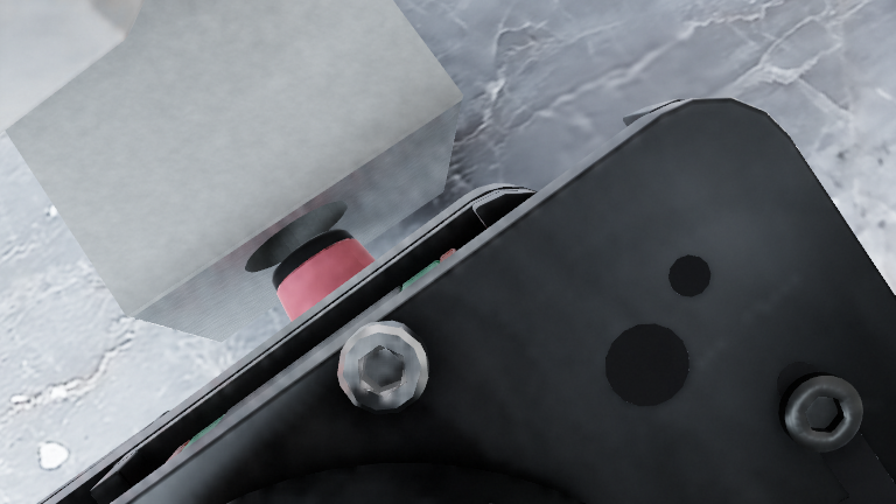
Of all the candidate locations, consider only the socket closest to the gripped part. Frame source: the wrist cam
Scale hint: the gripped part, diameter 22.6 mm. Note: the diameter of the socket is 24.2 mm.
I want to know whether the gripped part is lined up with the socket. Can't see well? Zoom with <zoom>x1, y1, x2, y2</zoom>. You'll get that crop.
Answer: <zoom>220, 140, 420, 340</zoom>
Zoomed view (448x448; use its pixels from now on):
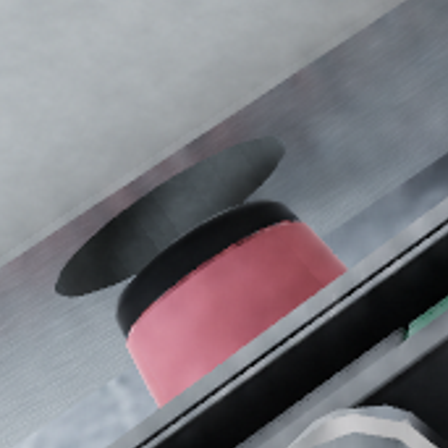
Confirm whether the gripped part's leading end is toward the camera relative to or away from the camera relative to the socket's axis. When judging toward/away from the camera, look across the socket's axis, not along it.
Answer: Away
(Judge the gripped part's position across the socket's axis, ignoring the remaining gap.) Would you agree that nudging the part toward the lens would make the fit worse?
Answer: No
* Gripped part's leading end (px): [189, 245]
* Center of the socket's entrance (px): [173, 218]
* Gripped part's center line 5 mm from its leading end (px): [221, 290]
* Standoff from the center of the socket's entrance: 2.5 mm
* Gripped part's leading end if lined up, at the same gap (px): [188, 240]
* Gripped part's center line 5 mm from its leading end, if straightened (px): [220, 290]
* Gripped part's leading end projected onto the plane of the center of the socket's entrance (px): [174, 223]
